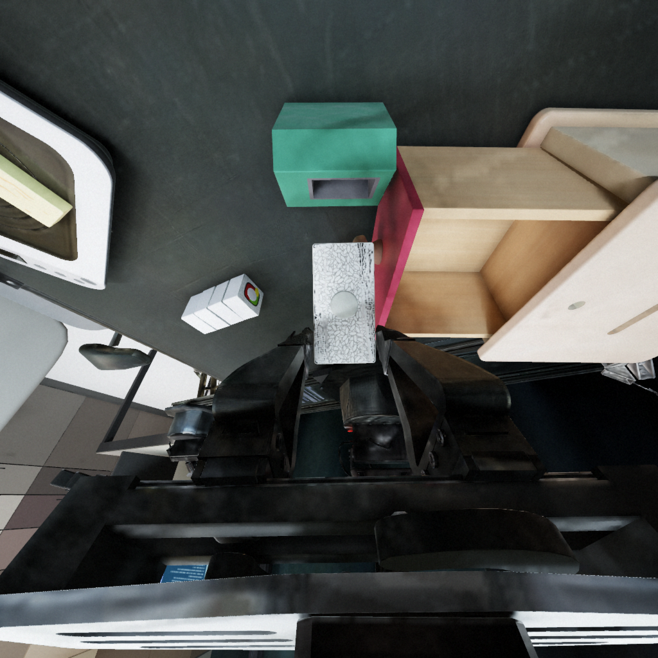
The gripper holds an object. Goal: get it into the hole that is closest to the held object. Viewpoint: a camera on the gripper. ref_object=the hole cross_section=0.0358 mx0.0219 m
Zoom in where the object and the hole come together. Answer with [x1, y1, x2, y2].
[230, 110, 550, 430]
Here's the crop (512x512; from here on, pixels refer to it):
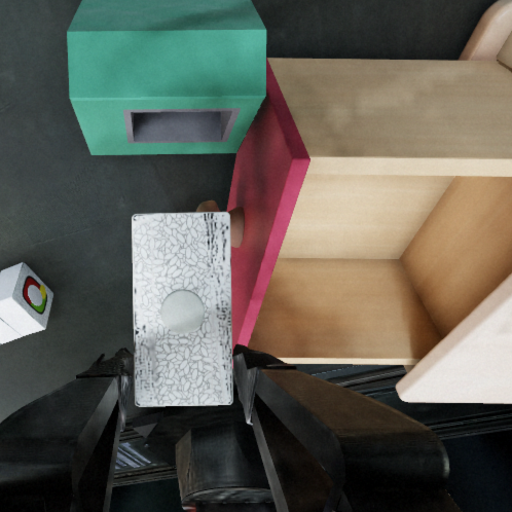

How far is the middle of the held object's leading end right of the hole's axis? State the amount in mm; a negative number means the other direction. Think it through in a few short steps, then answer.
Leading end at (179, 219), hole at (179, 127)
Gap along the axis ≈ 34.6 mm
Pushed straight in, it lands at (178, 124)
Its miss has a component of 1.3 px left
Scale that way ≈ 2.67 px/mm
Offset = 1.3 / 2.67 = 0.5 mm
=> -0.5

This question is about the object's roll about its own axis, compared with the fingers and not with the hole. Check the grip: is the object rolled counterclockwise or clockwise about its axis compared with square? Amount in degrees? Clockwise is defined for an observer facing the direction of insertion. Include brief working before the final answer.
Across its leading end, its midline runs from (134, 220) to (225, 218)
Square in the fingers, that would run from (133, 220) to (225, 218)
So it's rolled about 0°
=> 0°

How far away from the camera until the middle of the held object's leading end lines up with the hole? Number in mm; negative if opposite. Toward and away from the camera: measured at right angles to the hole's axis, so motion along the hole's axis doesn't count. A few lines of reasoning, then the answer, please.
Leading end at (179, 219), hole at (179, 127)
Gap along the axis ≈ 34.6 mm
Pushed straight in, it lands at (178, 124)
Its miss has a component of 3.3 px closer to the camera
Scale that way ≈ 1.36 px/mm
Offset = 3.3 / 1.36 = 2.4 mm
=> 2.4

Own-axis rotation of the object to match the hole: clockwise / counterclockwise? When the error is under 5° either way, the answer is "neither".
neither

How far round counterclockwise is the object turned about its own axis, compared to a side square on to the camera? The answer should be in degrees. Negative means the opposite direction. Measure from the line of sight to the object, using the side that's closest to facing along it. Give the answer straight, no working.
-3
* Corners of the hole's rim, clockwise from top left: (130, 111), (232, 110), (221, 140), (133, 141)
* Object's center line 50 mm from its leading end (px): (181, 350)
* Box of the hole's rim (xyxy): [130, 110, 232, 141]
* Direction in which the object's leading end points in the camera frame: [-0.02, -1.00, -0.10]
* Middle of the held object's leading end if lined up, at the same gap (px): (180, 221)
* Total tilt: 0°
